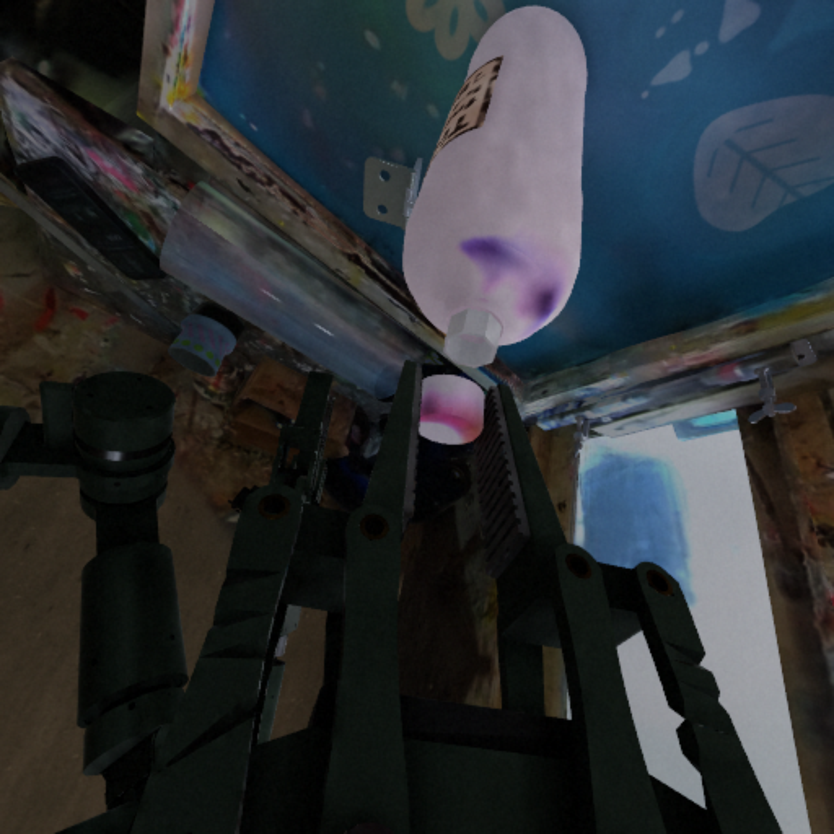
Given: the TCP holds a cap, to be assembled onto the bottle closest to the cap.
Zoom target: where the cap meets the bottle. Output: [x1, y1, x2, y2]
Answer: [370, 290, 540, 460]
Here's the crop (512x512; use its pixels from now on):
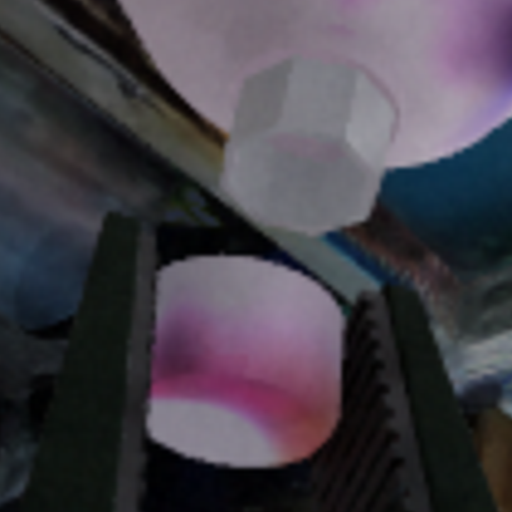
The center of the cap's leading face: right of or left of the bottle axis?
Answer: Left
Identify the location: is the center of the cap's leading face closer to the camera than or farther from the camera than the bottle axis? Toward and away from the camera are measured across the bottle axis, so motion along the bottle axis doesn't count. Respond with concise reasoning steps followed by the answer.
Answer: Leading end at [240, 317], bottle at [297, 183]
Gap along the axis ≈ 19.2 mm
Pushed straight on, it lands at [267, 203]
Its miss has a component of 26.3 px farther from the camera
Scale that way ≈ 4.63 px/mm
Offset = 26.3 / 4.63 = 5.7 mm
Answer: Farther
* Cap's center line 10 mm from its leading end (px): [232, 383]
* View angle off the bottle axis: 51 degrees
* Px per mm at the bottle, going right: 7.4
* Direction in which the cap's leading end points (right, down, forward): [0.14, -0.86, 0.49]
